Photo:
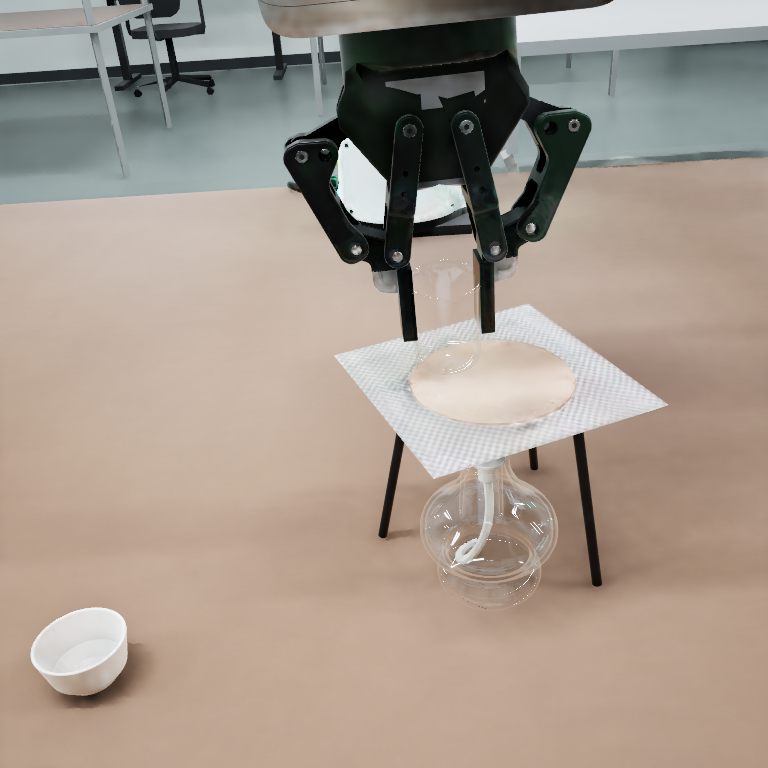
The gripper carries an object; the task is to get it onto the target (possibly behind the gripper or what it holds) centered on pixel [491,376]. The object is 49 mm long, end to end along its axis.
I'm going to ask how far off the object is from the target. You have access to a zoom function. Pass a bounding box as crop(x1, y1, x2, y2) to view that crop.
crop(200, 240, 600, 640)
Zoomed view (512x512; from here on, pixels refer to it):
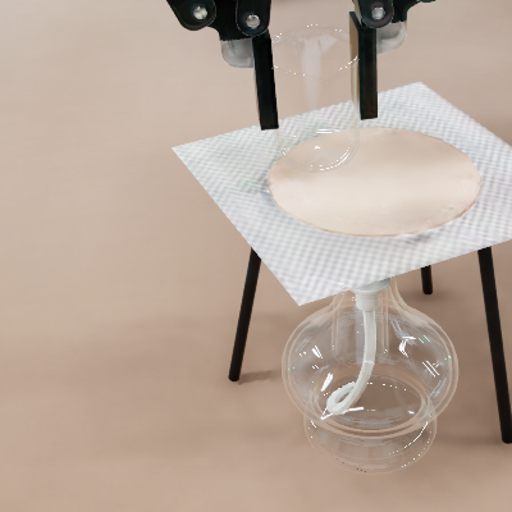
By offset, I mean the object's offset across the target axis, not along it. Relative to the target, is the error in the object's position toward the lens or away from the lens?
Away from the lens
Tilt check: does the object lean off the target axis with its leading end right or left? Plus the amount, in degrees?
Right, 1°
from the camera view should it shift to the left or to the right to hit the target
to the right
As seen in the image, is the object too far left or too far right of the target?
Too far left
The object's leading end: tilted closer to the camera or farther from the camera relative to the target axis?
Farther
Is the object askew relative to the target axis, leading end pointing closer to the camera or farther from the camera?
Farther
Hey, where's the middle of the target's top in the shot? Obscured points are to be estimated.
x=373, y=174
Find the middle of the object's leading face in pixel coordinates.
x=317, y=153
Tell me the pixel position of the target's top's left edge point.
x=267, y=174
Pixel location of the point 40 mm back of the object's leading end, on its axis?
x=313, y=69
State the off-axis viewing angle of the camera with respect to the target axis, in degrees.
60°
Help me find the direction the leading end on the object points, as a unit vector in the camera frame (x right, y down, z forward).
[0.09, 0.80, 0.60]
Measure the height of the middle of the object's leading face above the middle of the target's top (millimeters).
4.2 mm
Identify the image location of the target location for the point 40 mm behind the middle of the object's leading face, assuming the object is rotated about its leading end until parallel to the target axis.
x=316, y=64
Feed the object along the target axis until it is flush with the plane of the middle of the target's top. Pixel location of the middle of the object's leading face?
x=317, y=162
